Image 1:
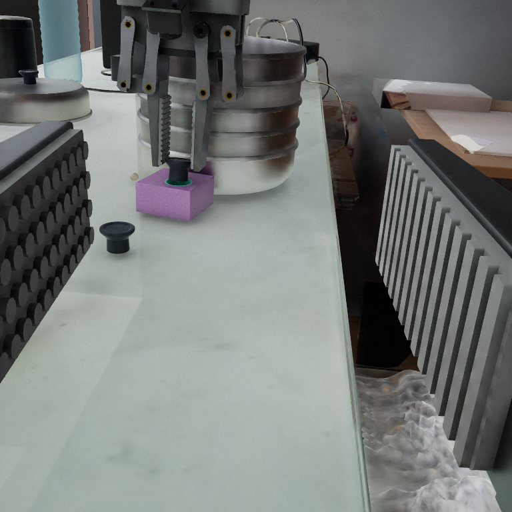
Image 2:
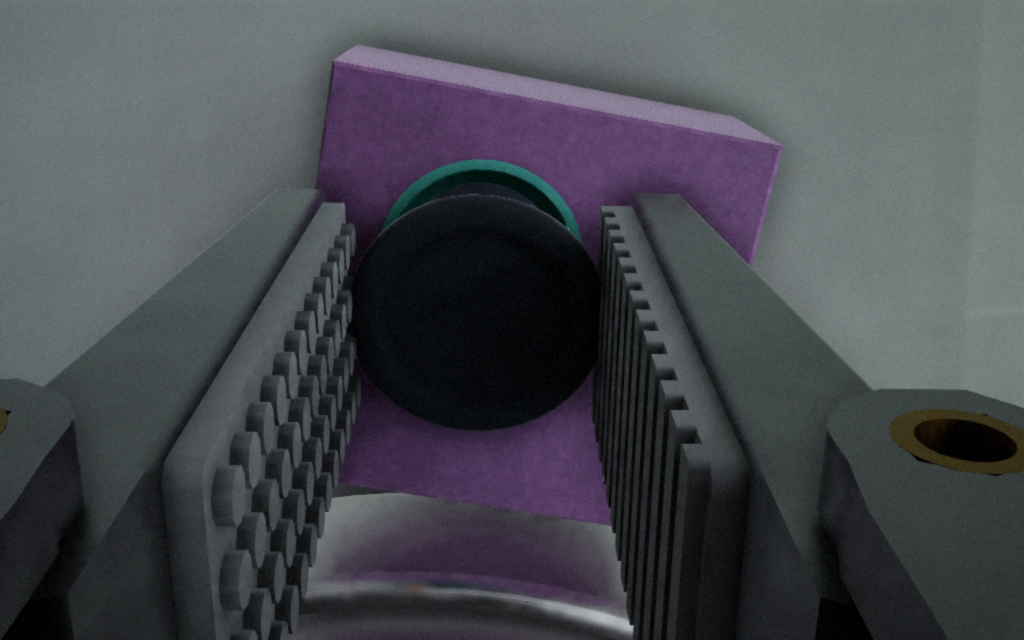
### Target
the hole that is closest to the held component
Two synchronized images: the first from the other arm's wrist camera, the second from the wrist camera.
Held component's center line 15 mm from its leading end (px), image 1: (179, 161)
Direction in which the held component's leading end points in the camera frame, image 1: [-0.10, 0.96, 0.27]
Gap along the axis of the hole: 2.0 mm
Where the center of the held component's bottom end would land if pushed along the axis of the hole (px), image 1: (178, 182)
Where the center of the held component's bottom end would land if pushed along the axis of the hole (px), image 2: (481, 247)
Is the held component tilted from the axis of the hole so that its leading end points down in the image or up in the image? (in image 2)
Up
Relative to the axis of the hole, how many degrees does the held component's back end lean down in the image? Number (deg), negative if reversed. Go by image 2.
9
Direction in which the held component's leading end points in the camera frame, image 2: [0.00, -0.45, 0.89]
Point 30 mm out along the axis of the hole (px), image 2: (481, 353)
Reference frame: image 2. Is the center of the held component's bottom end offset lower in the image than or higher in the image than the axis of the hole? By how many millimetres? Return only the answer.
Higher, 1.6 mm
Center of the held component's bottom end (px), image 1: (178, 180)
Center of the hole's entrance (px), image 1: (178, 181)
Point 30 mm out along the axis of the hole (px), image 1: (178, 146)
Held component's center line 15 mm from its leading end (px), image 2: (477, 314)
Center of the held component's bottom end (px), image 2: (481, 252)
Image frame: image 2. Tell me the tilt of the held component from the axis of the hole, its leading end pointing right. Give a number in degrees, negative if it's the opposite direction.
1
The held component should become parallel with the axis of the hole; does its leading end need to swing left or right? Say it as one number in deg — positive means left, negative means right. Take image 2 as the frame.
1
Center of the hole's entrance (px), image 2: (480, 262)
